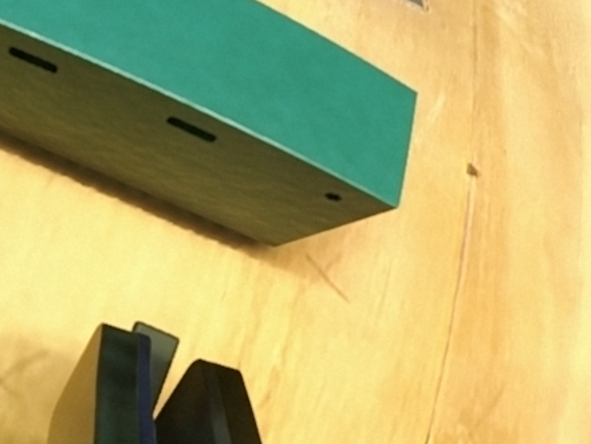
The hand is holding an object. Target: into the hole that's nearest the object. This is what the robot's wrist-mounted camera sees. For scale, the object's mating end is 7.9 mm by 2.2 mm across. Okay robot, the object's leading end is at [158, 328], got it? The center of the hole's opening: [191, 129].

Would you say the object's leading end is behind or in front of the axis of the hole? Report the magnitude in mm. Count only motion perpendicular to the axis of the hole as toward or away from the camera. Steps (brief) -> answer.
Leading end at [158, 328], hole at [191, 129]
Gap along the axis ≈ 34.6 mm
Pushed straight in, it lands at [224, 135]
Its miss has a component of 5.6 px toward the viewer
Scale that way ≈ 2.48 px/mm
Offset = 5.6 / 2.48 = 2.3 mm
Answer: 2.3 mm in front

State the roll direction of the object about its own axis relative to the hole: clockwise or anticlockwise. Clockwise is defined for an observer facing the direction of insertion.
clockwise

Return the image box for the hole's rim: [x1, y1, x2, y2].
[164, 114, 219, 143]

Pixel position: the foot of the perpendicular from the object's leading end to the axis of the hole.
[123, 317]
